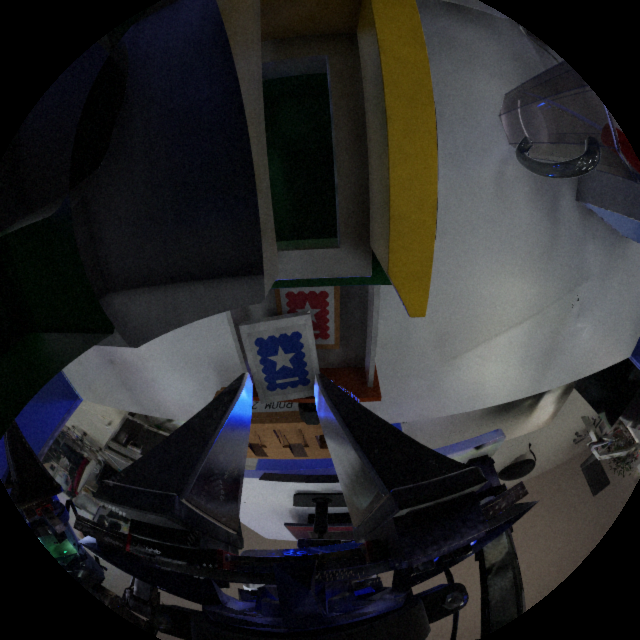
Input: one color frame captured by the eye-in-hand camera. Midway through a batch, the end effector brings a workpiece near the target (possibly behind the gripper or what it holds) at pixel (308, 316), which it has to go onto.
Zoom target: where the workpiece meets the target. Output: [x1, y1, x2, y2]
[200, 190, 420, 410]
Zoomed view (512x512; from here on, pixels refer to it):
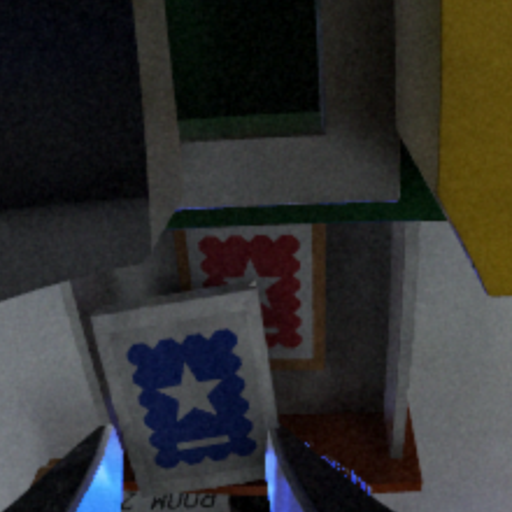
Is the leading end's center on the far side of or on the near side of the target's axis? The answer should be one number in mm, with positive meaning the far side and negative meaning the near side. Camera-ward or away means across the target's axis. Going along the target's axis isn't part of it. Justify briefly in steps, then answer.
Leading end at (193, 389), target at (253, 294)
Gap along the axis ≈ 18.0 mm
Pushed straight on, it lands at (207, 340)
Its miss has a component of 54.5 px to the far side
Scale that way ≈ 3.78 px/mm
Offset = 54.5 / 3.78 = 14.4 mm
=> 14.4
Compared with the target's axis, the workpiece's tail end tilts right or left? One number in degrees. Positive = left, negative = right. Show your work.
Leading end at (193, 389)
10 mm back along its center line: (193, 412)
If it were straight, that would be at (185, 422)
The difference has a component of 6.4 px right
At about 5.3 px/mm, that's 6.4 / 5.3 = 1.2 mm
Its tail end leans asin(1.2 / 10) = 7° that way, so its leading end points left
=> -7
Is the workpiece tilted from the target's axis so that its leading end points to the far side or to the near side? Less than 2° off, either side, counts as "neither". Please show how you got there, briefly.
Leading end at (193, 389)
10 mm back along its center line: (193, 412)
If it were straight, that would be at (185, 422)
The difference has a component of 10.0 px to the near side
At about 3.81 px/mm, that's 10.0 / 3.81 = 2.6 mm
Its tail end leans asin(2.6 / 10) = 15° that way, so its leading end points to the far side
=> Far side
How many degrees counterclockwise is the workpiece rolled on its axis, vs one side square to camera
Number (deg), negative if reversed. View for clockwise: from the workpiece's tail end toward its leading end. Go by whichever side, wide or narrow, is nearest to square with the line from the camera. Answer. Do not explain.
12
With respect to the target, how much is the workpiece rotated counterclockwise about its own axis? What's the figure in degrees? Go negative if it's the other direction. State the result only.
6
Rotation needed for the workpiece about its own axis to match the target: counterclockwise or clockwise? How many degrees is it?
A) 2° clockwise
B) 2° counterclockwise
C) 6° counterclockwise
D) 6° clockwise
D
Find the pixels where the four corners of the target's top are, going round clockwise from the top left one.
(171, 205), (328, 203), (324, 372), (192, 370)
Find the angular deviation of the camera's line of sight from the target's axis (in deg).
30°
